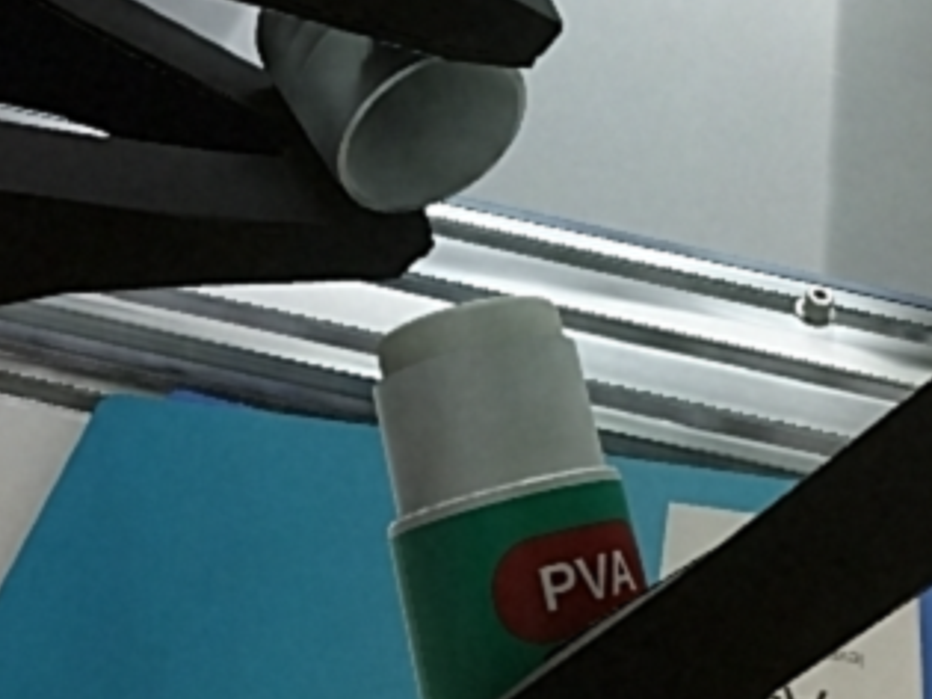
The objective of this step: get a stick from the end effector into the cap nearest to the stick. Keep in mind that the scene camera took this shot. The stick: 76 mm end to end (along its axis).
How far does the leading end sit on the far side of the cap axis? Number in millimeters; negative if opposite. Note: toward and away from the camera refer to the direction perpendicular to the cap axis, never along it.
0
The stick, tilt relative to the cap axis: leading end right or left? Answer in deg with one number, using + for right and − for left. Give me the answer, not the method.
+21.2
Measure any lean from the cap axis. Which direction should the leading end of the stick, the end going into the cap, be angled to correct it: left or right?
left
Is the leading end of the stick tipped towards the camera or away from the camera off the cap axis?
Towards
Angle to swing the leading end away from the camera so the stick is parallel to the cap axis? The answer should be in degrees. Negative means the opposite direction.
+20.7
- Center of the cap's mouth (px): (434, 132)
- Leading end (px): (465, 320)
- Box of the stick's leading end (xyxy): [373, 291, 555, 348]
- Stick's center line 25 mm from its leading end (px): (531, 620)
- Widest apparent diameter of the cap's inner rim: 192 px
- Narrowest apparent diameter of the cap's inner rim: 123 px
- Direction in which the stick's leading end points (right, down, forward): [-0.25, -0.92, 0.31]
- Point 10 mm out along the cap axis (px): (485, 202)
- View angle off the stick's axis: 78.1°
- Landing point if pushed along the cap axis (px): (371, 179)
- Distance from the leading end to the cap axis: 7 mm
